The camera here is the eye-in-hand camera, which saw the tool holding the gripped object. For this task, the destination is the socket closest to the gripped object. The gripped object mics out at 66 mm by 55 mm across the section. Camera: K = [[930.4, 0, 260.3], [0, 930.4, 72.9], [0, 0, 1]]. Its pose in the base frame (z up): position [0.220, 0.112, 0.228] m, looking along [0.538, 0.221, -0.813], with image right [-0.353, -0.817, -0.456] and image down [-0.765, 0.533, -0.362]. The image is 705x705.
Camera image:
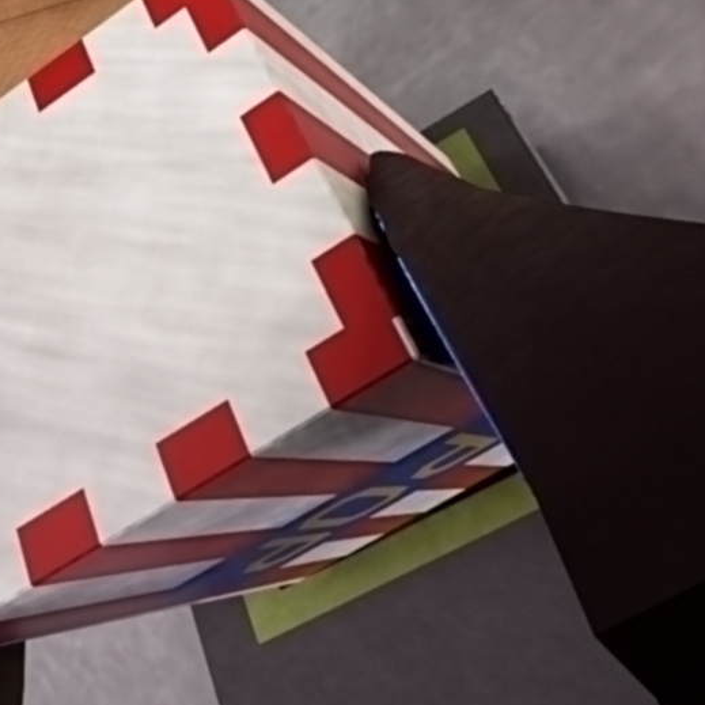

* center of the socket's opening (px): (366, 372)
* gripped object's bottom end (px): (375, 360)
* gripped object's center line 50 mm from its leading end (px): (264, 332)
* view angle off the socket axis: 22°
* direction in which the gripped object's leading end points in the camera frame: [0.44, 0.34, 0.83]

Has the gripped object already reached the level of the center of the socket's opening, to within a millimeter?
no
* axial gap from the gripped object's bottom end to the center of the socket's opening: 6.8 mm
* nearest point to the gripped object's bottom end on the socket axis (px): (353, 369)
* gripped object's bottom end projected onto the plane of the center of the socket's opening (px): (387, 364)

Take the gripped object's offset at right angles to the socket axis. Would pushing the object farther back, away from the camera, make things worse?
No

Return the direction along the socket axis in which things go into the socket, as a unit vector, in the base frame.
[0.00, 0.00, -1.00]

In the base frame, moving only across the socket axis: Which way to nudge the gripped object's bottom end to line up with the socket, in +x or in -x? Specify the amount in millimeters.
+x, 0.5 mm

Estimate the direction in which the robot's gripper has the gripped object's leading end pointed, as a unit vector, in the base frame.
[0.03, 0.01, -1.00]

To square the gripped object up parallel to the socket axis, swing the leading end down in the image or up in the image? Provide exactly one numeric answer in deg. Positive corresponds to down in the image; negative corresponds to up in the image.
1

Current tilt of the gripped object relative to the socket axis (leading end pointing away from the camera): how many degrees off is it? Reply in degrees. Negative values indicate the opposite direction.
1

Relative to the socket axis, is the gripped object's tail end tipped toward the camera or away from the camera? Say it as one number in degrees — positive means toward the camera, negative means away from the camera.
1

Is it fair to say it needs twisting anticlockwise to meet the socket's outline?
No

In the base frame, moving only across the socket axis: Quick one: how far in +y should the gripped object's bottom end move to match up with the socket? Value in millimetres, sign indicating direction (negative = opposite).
4.8
